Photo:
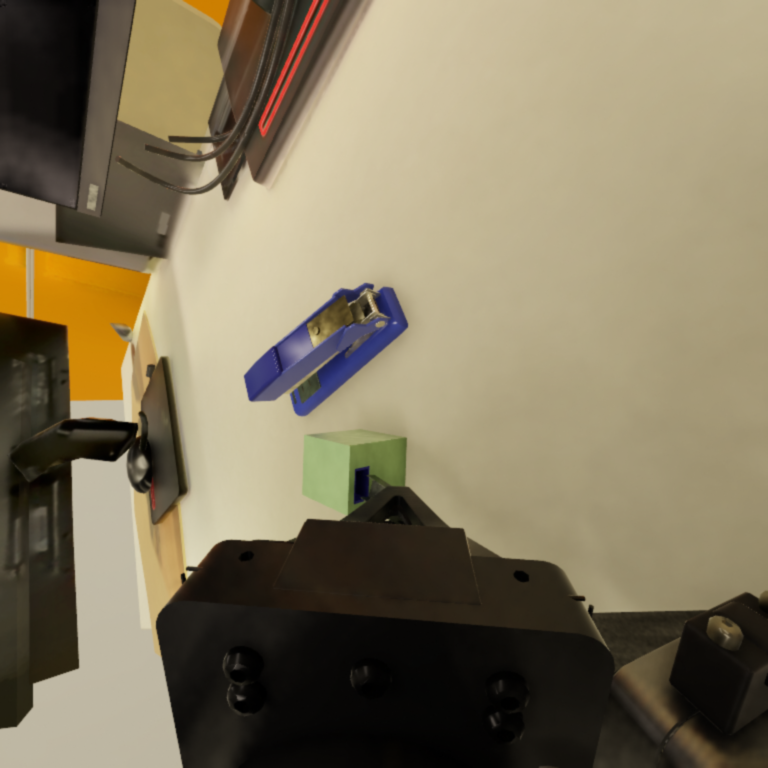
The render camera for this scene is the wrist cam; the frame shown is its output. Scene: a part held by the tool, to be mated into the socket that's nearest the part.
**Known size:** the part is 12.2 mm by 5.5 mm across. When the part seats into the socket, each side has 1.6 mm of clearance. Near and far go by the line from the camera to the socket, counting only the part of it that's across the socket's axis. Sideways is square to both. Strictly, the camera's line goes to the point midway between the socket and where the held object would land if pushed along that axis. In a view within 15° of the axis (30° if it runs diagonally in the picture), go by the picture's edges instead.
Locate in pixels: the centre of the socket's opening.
(361, 484)
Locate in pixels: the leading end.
(367, 486)
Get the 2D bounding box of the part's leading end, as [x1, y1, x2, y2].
[360, 474, 374, 497]
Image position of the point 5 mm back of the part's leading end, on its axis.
(373, 490)
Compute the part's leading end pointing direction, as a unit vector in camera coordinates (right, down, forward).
[-0.64, -0.19, 0.75]
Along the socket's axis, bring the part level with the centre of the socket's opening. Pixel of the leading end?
(362, 484)
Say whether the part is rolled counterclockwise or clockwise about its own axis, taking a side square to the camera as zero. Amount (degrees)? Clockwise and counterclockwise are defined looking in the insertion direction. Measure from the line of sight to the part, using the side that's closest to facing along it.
counterclockwise, 26 degrees
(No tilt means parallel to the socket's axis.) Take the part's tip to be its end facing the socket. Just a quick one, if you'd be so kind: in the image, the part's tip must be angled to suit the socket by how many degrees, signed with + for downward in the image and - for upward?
+11°
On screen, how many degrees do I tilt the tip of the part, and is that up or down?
11°, down
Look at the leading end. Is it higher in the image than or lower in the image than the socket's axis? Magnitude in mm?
higher, 0.3 mm
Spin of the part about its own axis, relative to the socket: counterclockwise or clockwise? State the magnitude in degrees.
clockwise, 8 degrees
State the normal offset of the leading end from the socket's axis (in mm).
0.4 mm
